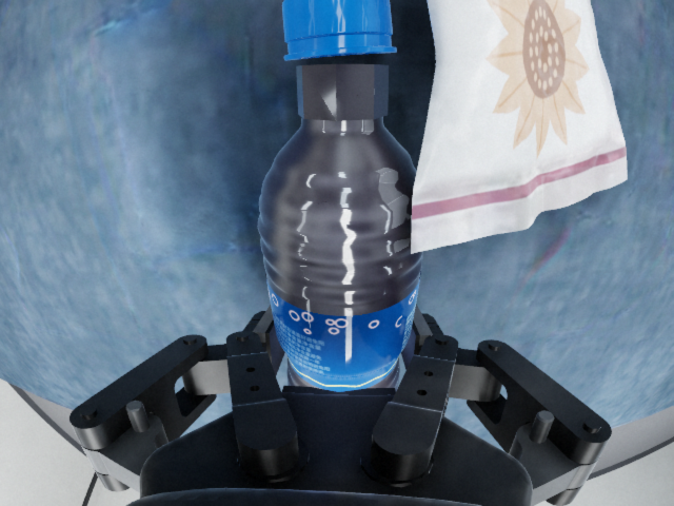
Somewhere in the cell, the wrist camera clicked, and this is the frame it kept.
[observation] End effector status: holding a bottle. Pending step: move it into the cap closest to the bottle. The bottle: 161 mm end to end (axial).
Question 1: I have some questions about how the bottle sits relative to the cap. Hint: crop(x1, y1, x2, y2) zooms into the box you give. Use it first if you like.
crop(220, 0, 560, 340)
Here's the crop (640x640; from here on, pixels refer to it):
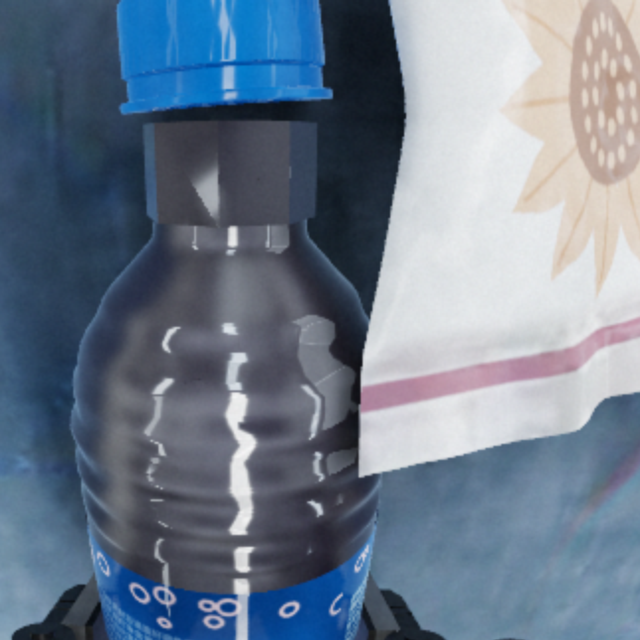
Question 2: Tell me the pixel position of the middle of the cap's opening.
x=226, y=103
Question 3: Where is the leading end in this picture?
x=228, y=121
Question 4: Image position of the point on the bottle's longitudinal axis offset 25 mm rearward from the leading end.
x=230, y=276
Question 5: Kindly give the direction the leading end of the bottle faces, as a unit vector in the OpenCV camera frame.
[-0.01, -0.85, -0.53]
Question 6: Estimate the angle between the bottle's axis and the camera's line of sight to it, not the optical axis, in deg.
89
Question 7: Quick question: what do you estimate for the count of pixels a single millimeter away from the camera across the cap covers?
0.1
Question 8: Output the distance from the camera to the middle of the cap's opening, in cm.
10.2 cm
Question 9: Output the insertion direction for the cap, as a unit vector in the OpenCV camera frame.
[-0.08, -0.83, -0.55]
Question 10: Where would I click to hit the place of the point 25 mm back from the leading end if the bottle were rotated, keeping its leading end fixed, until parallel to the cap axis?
x=241, y=275
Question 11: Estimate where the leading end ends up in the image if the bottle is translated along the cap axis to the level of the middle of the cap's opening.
x=227, y=102
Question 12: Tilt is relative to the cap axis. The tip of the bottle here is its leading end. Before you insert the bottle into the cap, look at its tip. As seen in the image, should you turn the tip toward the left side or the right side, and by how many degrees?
The left side, 4 degrees
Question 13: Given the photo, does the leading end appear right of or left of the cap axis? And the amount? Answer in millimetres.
0.2 mm right
